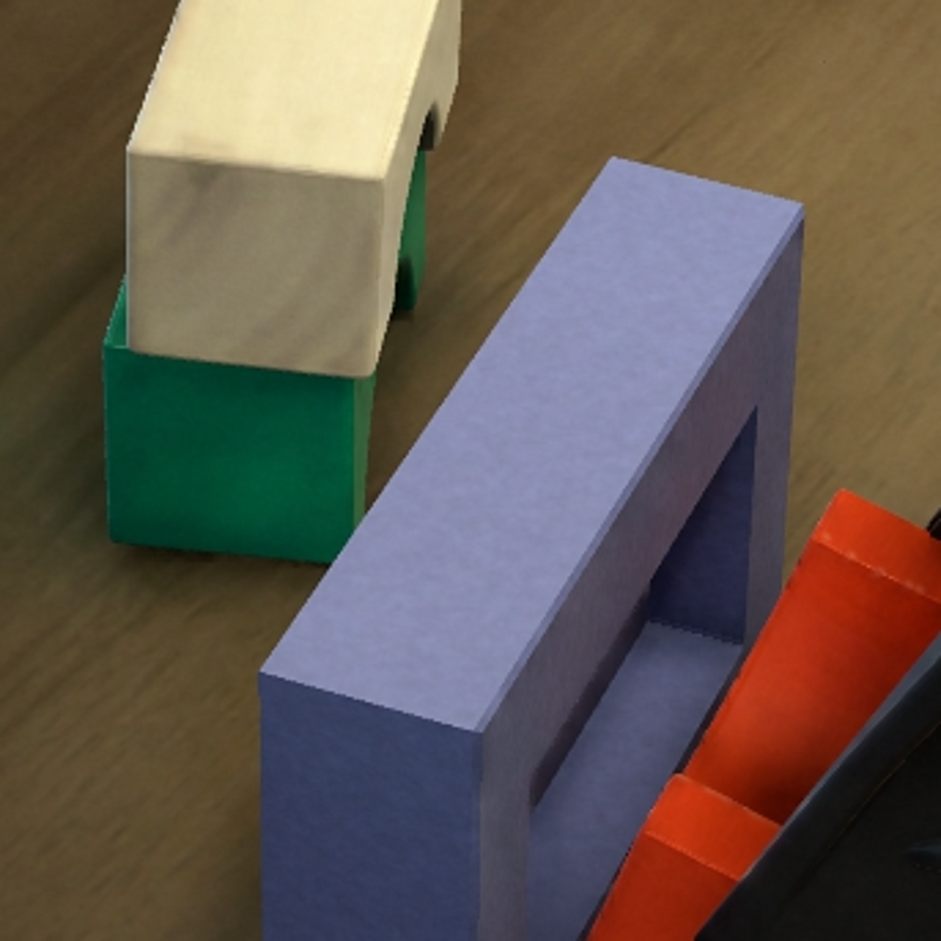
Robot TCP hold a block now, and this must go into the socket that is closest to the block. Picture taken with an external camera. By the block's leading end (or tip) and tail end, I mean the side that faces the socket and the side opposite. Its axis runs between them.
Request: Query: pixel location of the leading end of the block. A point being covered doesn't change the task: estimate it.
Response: (697, 741)
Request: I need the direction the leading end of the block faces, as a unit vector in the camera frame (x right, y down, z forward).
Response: [-0.88, -0.47, 0.09]
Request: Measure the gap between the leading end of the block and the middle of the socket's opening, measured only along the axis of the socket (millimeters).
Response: 6.0
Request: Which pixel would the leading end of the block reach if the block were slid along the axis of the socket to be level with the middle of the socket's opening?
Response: (642, 726)
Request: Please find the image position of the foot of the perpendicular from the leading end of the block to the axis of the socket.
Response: (698, 724)
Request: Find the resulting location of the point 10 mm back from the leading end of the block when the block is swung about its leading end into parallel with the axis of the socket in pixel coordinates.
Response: (789, 767)
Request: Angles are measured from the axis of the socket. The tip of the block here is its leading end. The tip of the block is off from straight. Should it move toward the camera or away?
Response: away
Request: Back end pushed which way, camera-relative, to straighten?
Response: Toward the camera.
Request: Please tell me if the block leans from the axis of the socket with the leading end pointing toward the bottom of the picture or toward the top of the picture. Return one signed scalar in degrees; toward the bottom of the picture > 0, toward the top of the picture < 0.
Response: -13
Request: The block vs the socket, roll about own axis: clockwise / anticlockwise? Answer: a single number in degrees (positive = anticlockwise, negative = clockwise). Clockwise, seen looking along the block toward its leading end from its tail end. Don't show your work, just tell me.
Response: -1
